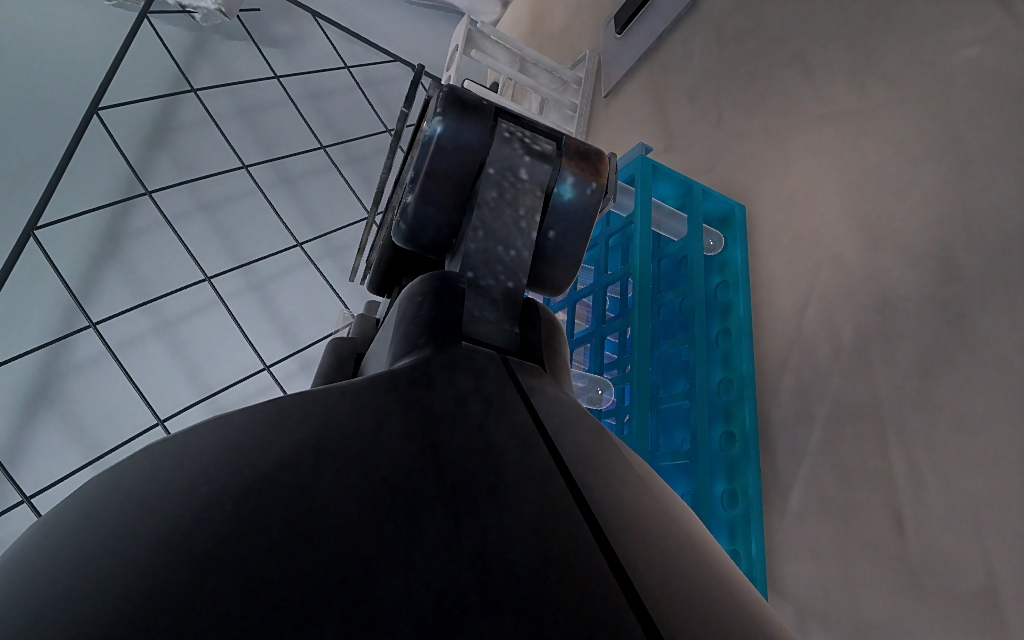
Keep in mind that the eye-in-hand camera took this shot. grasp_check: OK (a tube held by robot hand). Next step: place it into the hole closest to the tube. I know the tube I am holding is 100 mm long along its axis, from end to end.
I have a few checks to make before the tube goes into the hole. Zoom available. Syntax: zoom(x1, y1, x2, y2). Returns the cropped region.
zoom(540, 330, 690, 480)
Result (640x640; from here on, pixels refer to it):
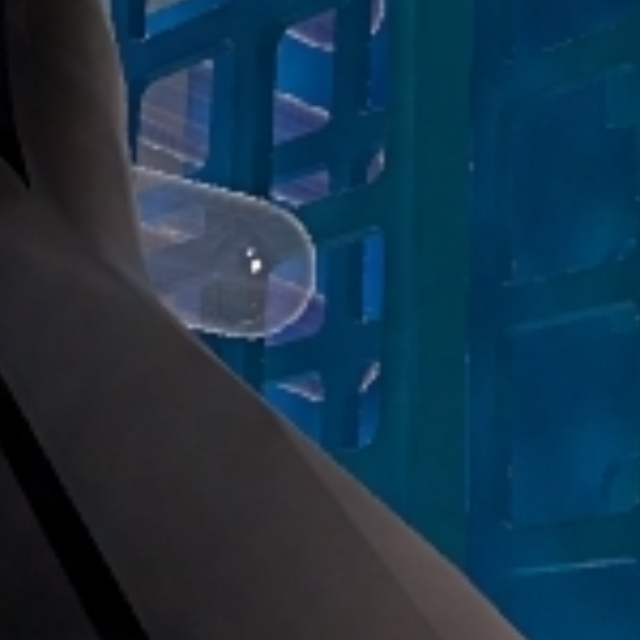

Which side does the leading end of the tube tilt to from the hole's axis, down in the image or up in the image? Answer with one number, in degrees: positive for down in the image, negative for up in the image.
-1

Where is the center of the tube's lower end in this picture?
(301,281)

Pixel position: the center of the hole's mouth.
(309,347)

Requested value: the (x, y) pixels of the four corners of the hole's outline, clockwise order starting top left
(247,260), (382,221), (377,444), (238,469)

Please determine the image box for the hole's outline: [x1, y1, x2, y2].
[238, 221, 382, 469]

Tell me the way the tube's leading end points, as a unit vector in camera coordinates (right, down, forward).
[0.87, 0.26, 0.42]

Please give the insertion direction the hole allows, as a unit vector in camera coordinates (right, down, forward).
[0.86, 0.27, 0.43]

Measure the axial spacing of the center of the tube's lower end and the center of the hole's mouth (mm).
2.4 mm

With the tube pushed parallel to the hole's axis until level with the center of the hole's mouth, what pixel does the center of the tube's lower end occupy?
(323,287)
